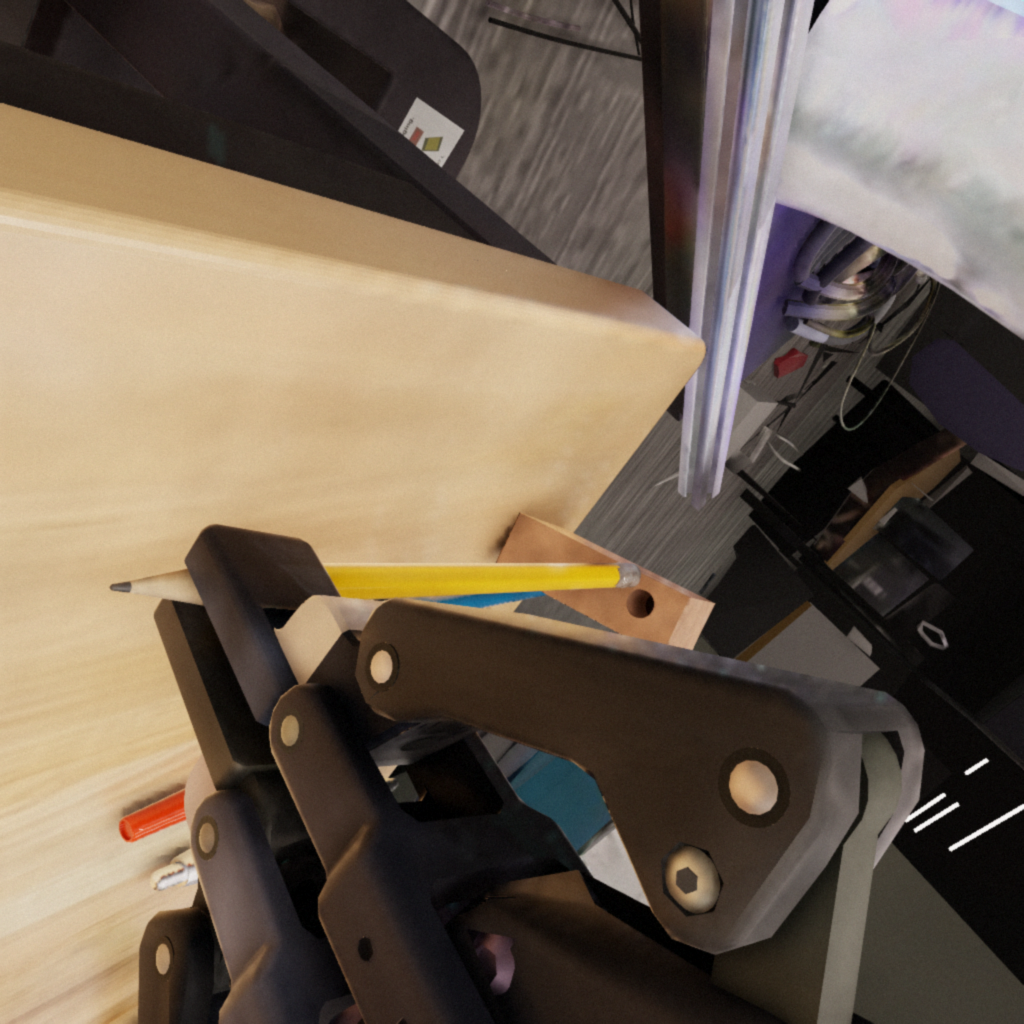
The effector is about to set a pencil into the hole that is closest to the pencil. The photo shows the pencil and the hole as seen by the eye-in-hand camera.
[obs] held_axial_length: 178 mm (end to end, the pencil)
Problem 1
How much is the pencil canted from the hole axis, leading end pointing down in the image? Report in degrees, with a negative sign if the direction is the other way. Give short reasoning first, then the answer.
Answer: Leading end at (629, 575)
50 mm back along its center line: (549, 577)
If it were straight, that would be at (582, 562)
The difference has a component of 13.4 px down in the image
At about 3.71 px/mm, that's 13.4 / 3.71 = 3.6 mm
Its rear end leans asin(3.6 / 50) = 4° that way, so its leading end points up in the image
=> -4
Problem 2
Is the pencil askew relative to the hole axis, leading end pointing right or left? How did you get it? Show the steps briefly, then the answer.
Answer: Leading end at (629, 575)
50 mm back along its center line: (549, 577)
If it were straight, that would be at (582, 562)
The difference has a component of 34.1 px left
At about 3.53 px/mm, that's 34.1 / 3.53 = 9.7 mm
Its rear end leans asin(9.7 / 50) = 11° that way, so its leading end points right
=> right
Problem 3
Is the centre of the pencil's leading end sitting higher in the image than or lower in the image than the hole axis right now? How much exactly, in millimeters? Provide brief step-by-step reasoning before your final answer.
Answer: Leading end at (629, 575), hole at (640, 603)
Gap along the axis ≈ 11.8 mm
Pushed straight in, it lands at (639, 577)
Its miss has a component of 26.0 px up in the image
Scale that way ≈ 3.03 px/mm
Offset = 26.0 / 3.03 = 8.6 mm
=> 8.6 mm higher
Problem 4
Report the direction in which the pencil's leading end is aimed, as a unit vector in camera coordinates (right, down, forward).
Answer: [0.55, 0.05, 0.83]
